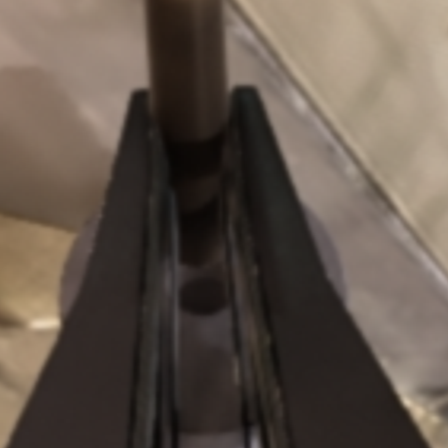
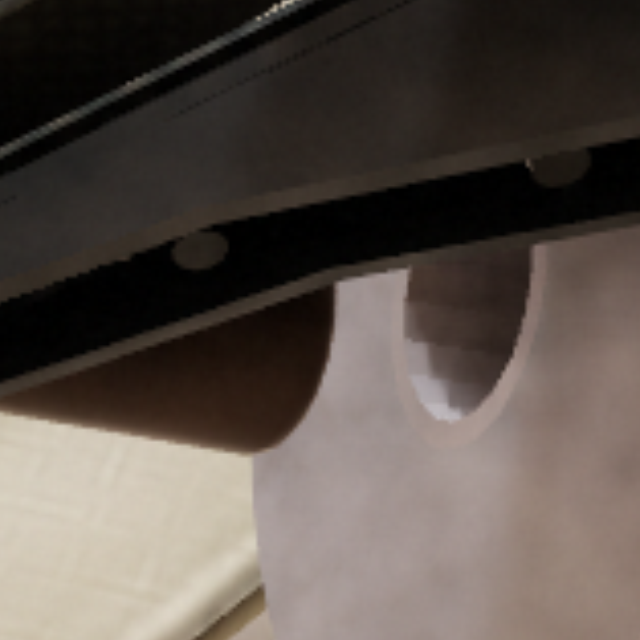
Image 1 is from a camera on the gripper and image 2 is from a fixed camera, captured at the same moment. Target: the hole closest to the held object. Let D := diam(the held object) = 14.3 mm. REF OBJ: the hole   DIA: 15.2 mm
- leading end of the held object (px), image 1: [197, 239]
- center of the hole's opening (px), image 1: [202, 281]
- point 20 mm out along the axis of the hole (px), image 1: [199, 235]
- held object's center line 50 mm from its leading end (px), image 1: [187, 69]
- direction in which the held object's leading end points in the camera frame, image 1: [0.02, 0.58, 0.82]
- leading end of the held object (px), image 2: [292, 333]
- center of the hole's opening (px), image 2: [465, 286]
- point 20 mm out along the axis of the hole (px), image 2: [134, 229]
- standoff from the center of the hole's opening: 9 mm
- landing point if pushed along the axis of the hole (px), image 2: [427, 355]
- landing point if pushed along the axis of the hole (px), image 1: [198, 258]
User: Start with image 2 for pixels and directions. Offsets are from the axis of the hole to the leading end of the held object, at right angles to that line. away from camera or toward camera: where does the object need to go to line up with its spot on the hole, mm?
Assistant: toward camera, 3 mm
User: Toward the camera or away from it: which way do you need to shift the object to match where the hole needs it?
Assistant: Toward
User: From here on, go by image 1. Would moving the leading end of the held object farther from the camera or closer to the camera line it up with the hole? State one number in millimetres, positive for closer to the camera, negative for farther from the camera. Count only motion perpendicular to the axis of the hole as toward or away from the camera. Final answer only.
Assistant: 5
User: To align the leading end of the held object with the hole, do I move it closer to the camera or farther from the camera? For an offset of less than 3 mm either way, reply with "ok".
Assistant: closer
